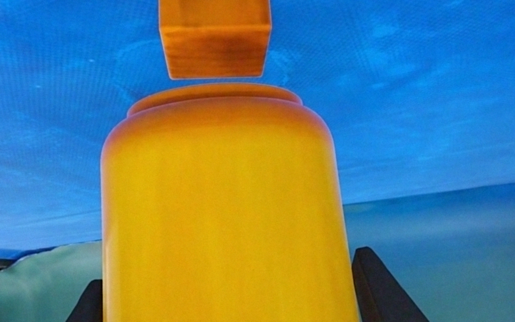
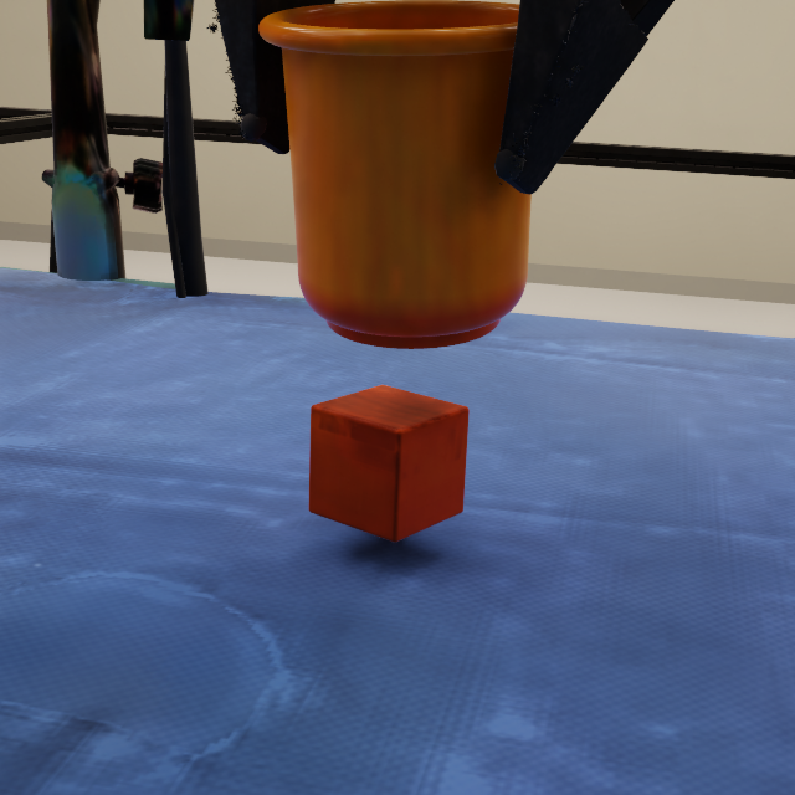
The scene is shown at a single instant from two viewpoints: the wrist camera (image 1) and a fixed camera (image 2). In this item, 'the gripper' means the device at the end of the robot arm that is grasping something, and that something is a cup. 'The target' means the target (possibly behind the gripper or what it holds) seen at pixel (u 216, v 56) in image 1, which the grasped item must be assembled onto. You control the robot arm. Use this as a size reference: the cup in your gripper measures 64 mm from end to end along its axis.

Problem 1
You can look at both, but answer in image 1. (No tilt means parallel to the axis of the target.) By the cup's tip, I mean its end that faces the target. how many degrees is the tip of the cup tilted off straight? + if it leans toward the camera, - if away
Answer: +7°

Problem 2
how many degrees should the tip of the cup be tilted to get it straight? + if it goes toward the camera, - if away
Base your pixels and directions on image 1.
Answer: -7°

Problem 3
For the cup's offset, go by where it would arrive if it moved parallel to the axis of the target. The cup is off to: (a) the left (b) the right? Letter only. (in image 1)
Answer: a

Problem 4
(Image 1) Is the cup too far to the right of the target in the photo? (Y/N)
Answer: N

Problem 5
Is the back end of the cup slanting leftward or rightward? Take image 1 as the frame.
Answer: It slants rightward.

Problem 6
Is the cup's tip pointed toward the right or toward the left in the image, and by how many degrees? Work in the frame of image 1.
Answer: Toward the left, 2°

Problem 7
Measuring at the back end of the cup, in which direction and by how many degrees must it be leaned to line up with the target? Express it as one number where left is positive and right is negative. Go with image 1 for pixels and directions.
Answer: +2°

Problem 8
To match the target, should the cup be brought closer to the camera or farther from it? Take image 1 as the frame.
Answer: Farther

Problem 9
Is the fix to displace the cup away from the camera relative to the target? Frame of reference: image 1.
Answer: Yes

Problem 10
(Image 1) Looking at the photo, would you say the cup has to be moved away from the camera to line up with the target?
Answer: Yes
